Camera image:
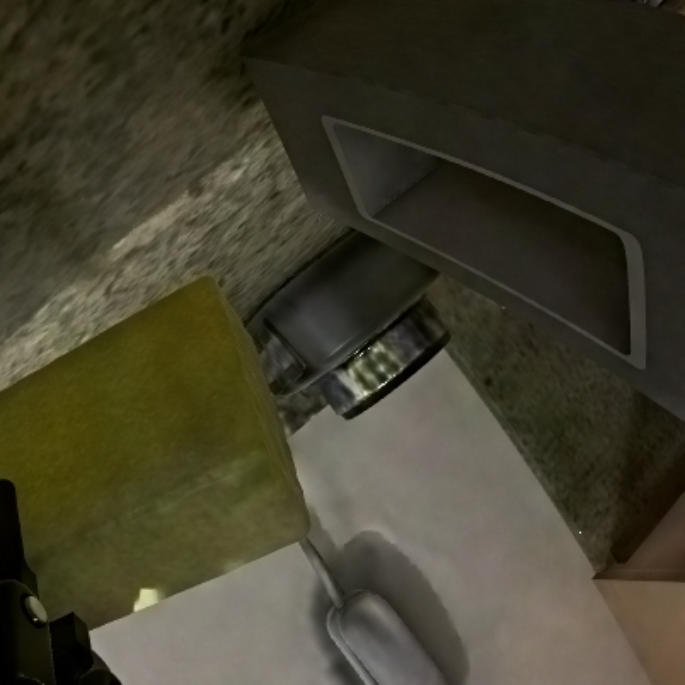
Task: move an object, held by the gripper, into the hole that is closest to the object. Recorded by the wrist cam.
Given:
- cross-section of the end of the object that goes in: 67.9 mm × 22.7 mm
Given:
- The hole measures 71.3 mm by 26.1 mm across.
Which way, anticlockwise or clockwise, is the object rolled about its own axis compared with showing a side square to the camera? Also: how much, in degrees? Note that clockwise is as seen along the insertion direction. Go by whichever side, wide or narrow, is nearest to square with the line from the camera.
clockwise, 34 degrees

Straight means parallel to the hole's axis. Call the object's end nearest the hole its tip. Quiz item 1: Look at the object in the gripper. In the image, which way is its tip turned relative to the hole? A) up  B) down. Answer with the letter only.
B

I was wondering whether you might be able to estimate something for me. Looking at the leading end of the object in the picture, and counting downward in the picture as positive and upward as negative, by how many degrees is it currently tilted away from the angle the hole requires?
+12°

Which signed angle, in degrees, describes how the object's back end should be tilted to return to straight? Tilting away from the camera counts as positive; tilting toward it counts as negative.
-19°

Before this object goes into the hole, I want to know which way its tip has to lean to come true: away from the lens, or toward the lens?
Away from the lens

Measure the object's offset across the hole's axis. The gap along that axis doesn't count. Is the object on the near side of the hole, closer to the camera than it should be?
No

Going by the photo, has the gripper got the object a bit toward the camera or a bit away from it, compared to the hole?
A bit away from the camera, 23.7 mm.

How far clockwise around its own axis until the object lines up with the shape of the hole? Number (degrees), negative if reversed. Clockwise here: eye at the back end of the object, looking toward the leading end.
+9

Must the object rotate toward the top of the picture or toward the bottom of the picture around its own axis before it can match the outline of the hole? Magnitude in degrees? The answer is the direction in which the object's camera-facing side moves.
down, 9 degrees
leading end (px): (260, 382)
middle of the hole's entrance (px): (472, 221)
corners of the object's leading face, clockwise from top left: (211, 268), (255, 339), (318, 532), (266, 447)
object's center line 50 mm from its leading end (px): (52, 487)

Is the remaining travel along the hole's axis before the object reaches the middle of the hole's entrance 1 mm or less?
no
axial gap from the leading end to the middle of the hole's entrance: 46.6 mm
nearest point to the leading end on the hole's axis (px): (288, 370)
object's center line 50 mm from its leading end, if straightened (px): (63, 541)
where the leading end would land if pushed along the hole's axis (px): (423, 250)
